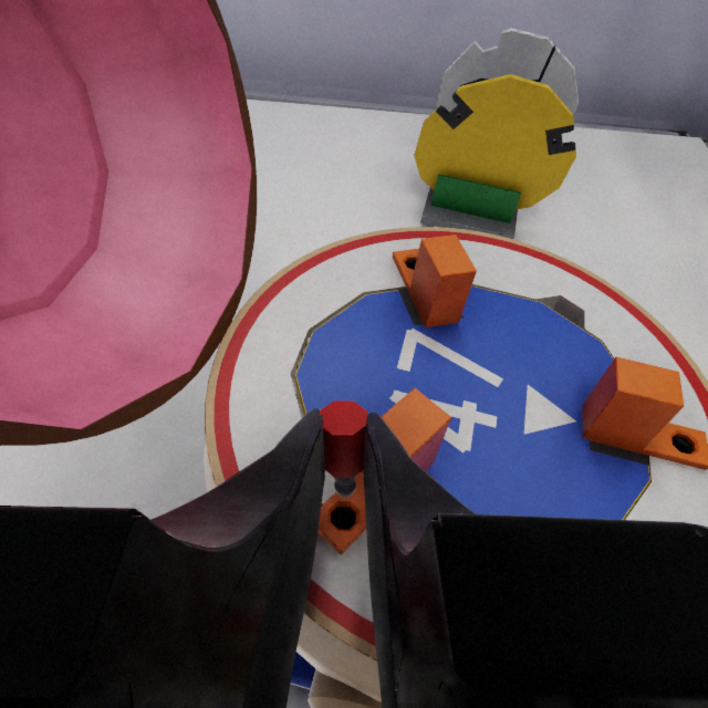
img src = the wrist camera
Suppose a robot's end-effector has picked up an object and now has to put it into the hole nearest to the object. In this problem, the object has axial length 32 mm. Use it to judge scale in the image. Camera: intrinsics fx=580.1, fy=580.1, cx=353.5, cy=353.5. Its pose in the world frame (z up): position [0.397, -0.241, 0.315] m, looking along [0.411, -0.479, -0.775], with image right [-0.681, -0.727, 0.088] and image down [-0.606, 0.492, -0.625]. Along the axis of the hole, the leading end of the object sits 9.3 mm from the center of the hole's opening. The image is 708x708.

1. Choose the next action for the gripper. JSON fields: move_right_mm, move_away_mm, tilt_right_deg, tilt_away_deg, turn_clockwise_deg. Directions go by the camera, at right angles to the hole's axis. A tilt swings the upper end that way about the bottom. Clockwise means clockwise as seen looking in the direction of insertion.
{"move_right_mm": 0.6, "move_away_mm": -2.2, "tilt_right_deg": 7, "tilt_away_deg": -11, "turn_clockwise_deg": 0}
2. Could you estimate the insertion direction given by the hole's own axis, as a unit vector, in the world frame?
[0.00, 0.00, -1.00]
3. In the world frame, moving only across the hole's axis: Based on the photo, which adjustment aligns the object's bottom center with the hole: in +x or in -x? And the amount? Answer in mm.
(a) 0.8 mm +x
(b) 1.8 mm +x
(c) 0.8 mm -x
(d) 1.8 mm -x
d
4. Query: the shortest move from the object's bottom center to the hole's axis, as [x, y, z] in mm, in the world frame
[-1.8, 1.3, 0.0]
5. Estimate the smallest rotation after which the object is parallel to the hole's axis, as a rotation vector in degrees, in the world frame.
[-4, -12, 0]
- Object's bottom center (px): (345, 495)
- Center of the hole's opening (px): (343, 516)
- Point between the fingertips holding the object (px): (343, 406)
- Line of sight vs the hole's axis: 24 degrees
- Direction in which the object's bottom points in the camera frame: [0.01, 0.77, 0.64]
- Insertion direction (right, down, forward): [-0.09, 0.63, 0.78]
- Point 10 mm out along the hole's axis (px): (346, 501)
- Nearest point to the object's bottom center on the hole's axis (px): (346, 502)
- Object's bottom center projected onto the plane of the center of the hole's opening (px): (343, 508)
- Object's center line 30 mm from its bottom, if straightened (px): (354, 441)
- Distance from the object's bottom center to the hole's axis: 2.3 mm
